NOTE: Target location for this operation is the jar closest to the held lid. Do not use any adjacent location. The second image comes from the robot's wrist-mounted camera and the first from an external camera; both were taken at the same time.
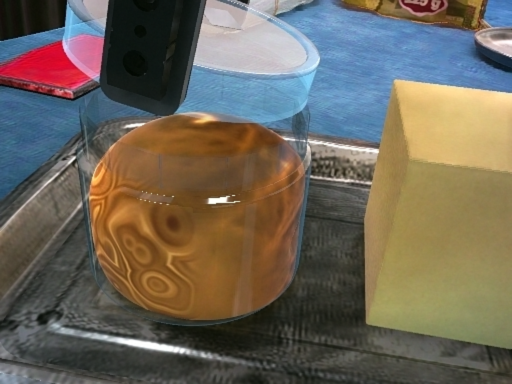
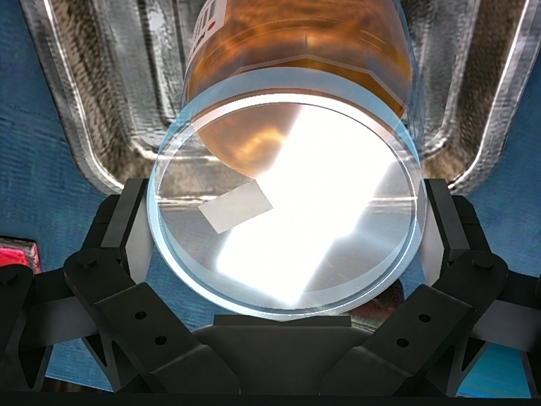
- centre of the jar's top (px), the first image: (196, 107)
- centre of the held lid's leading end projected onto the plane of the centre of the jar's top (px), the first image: (191, 101)
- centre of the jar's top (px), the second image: (301, 155)
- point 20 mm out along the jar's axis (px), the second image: (301, 199)
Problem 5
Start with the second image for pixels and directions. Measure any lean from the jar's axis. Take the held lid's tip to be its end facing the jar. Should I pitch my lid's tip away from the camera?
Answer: No.
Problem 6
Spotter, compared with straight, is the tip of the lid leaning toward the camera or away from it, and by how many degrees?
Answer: Away from the camera, 12°
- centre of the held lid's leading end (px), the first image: (191, 62)
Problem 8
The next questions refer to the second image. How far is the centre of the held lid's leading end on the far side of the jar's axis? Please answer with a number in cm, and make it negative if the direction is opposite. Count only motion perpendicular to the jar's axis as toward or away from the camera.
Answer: +0.30
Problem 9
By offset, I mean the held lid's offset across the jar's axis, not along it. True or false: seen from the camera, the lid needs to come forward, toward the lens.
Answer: True
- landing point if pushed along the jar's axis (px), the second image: (287, 162)
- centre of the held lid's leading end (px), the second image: (286, 192)
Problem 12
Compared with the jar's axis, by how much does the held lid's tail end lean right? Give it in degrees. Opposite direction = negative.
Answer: -1
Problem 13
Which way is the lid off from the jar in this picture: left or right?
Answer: left
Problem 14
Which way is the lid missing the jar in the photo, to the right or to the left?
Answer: It's missing it to the left.
